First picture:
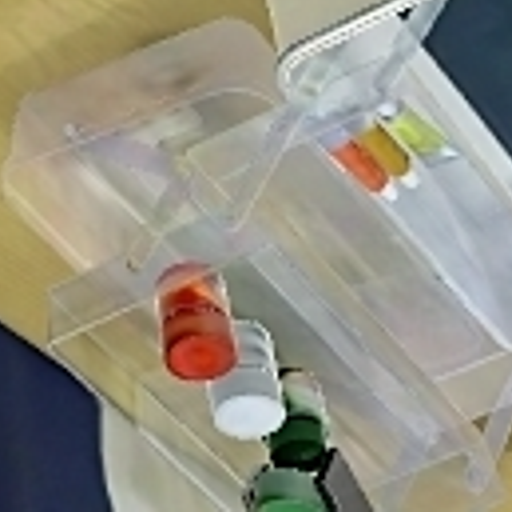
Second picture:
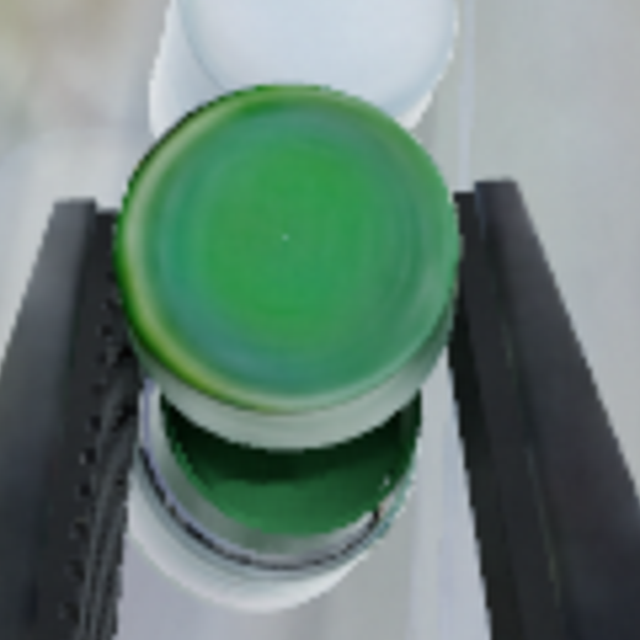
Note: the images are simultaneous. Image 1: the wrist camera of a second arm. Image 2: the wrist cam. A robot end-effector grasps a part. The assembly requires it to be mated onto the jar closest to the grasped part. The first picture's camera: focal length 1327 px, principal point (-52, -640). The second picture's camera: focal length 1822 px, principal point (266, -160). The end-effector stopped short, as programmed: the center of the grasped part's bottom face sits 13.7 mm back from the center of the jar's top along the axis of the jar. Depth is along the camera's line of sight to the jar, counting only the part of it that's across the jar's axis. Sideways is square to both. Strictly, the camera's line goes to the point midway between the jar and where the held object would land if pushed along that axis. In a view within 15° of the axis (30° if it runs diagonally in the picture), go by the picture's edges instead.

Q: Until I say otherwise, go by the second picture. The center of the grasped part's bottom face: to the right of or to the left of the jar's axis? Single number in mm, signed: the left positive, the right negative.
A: 6.2

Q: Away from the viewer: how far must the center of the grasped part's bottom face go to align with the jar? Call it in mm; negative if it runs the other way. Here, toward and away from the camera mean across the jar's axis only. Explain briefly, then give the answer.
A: The second picture: leading end at (289, 280), jar at (292, 396)
The first picture: leading end at (292, 486), jar at (300, 457)
Let g be the gap along the axis, d the offset away from the second picture's camera, and s the offset to the right in the second picture
s ≈ -6.2 mm
In the second picture it looks 9.1 mm out along the axis: 0.32 g + 0.95 d + 0.05 s = 9.1
In the first picture it looks 9.7 mm out along the axis: 0.89 g - 0.46 d + 0.02 s = 9.7
Solving: g = 13.8 mm, d = 5.3 mm
Answer: -5.3

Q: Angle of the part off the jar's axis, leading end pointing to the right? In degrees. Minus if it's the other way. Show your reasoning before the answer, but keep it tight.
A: Leading end at (289, 280)
10 mm back along its center line: (285, 243)
If it were straight, that would be at (307, 246)
The difference has a component of 20.3 px to the left
At about 10.5 px/mm, that's 20.3 / 10.5 = 1.9 mm
Its back end leans asin(1.9 / 10) = 11° that way, so its leading end points to the right
Answer: 11
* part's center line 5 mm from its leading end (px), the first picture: (293, 499)
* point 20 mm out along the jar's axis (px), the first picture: (310, 507)
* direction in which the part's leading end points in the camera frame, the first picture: [0.17, -0.49, 0.85]
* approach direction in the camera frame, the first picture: [0.00, -0.39, 0.92]
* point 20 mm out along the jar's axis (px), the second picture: (329, 339)
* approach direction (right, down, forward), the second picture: [-0.17, 0.53, 0.83]
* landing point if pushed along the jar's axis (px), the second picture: (266, 322)
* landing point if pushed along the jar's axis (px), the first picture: (285, 452)
